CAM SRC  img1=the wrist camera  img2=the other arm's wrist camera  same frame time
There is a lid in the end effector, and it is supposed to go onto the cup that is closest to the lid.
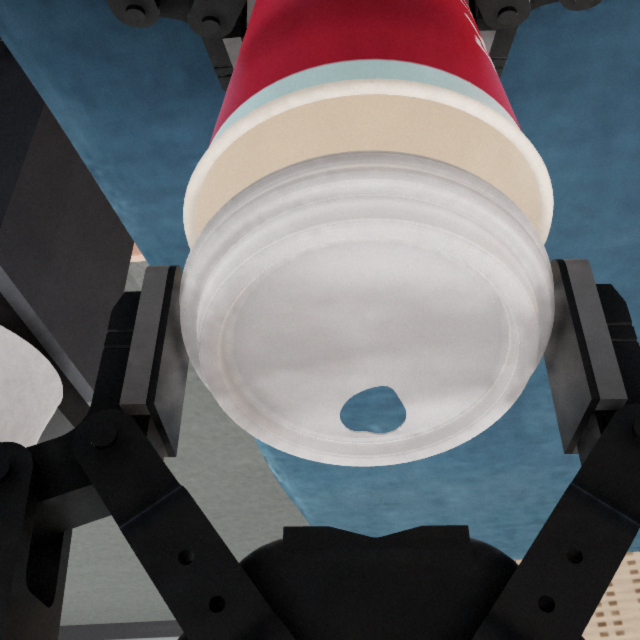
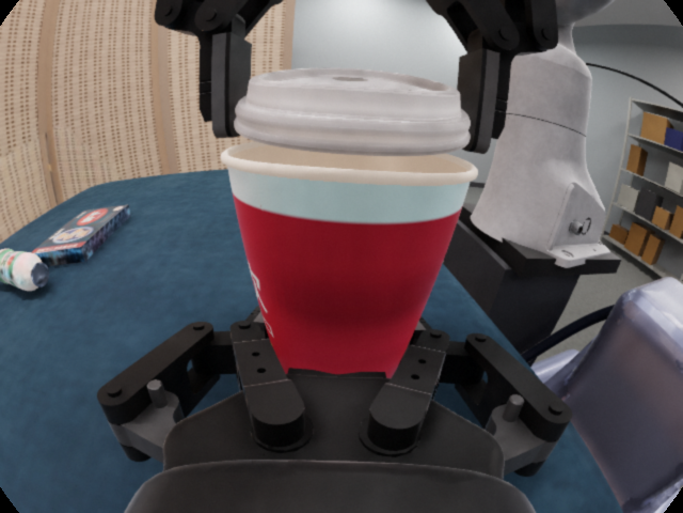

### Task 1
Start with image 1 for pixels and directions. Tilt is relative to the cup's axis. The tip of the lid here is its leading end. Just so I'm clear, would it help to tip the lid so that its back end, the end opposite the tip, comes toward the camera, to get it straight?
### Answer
No

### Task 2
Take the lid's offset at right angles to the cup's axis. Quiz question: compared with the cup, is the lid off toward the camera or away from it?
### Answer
Away from it

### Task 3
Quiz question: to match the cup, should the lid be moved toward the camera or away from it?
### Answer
Toward it

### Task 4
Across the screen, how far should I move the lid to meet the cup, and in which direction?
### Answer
1.1 mm to the right
